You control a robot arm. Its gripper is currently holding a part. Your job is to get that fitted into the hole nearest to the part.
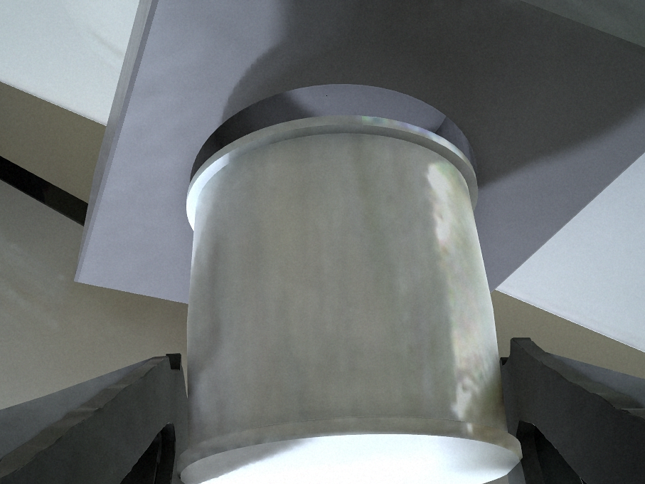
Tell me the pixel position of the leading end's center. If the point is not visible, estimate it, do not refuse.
(330, 203)

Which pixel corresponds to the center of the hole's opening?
(332, 195)

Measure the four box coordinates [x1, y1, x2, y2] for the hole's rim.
[189, 84, 477, 276]

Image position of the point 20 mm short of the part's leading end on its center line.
(337, 311)

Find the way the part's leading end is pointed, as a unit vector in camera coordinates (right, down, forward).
[-0.03, -0.90, 0.44]

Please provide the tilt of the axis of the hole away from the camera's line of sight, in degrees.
49

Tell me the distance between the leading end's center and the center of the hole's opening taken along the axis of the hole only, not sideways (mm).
9

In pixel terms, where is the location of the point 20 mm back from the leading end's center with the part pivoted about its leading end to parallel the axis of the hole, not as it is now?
(336, 301)

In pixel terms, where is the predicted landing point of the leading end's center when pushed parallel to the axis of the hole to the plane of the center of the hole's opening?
(328, 164)

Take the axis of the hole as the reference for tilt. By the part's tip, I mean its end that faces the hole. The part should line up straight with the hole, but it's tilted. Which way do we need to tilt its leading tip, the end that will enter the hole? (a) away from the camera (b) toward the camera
a

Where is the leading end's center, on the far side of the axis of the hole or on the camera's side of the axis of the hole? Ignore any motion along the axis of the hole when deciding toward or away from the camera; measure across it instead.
Camera's side

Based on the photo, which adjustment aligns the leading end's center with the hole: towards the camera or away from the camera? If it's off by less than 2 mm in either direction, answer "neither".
Away

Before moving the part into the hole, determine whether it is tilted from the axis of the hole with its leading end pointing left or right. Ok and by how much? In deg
0 deg

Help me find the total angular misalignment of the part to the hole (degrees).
9
